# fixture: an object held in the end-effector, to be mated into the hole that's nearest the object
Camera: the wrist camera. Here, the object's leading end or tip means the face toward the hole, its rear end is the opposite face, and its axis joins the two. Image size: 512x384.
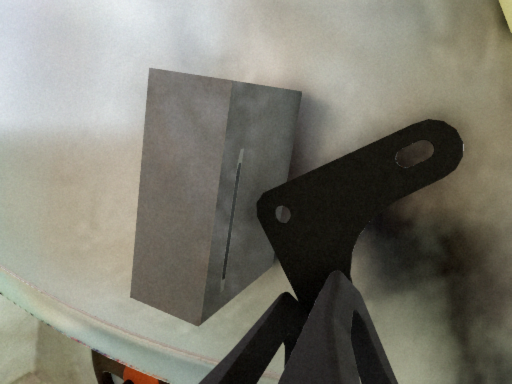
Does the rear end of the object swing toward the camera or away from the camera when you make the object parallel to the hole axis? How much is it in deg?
0°
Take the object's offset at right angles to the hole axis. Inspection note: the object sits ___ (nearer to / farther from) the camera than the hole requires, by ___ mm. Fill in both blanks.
Farther from, 6.0 mm
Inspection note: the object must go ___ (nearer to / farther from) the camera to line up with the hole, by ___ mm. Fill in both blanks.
Nearer to, 6.0 mm
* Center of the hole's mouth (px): x=231, y=223
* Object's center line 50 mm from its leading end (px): x=383, y=258
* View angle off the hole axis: 65°
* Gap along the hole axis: 5.1 mm
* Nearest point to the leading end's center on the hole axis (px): x=243, y=227
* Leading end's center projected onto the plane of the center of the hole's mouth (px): x=244, y=199
